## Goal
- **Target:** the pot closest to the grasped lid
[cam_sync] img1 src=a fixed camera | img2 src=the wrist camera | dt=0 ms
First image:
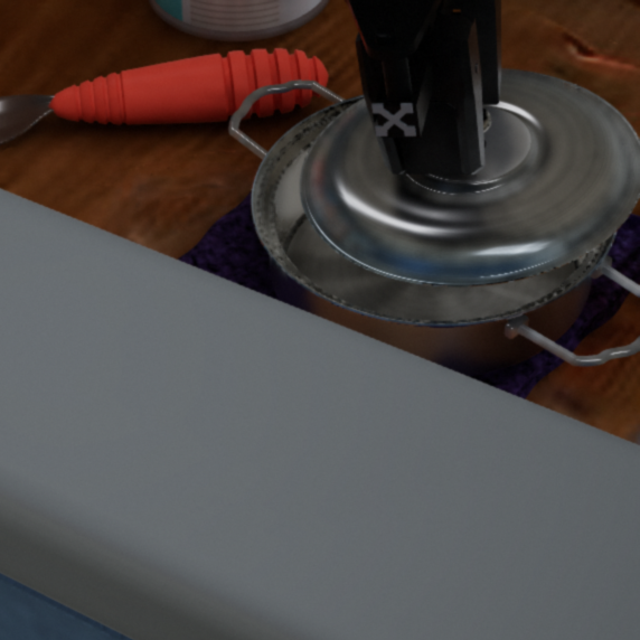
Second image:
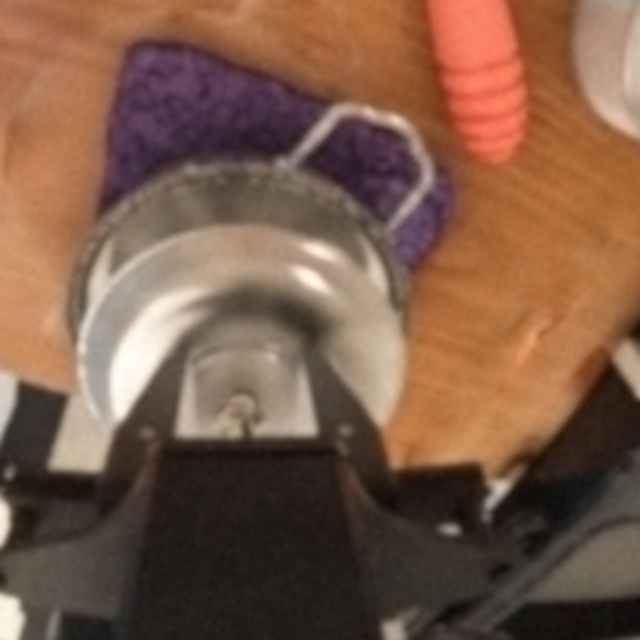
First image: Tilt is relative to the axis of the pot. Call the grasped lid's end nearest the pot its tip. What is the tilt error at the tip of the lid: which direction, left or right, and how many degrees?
Right, 6°
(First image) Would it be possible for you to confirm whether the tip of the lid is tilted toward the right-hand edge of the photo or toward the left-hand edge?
It is tilted toward the right-hand edge.
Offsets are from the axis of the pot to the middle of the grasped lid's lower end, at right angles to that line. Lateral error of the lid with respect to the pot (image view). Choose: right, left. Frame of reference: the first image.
Right
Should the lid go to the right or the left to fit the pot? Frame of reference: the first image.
It should go to the left.
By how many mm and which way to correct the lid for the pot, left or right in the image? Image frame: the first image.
9.5 mm left
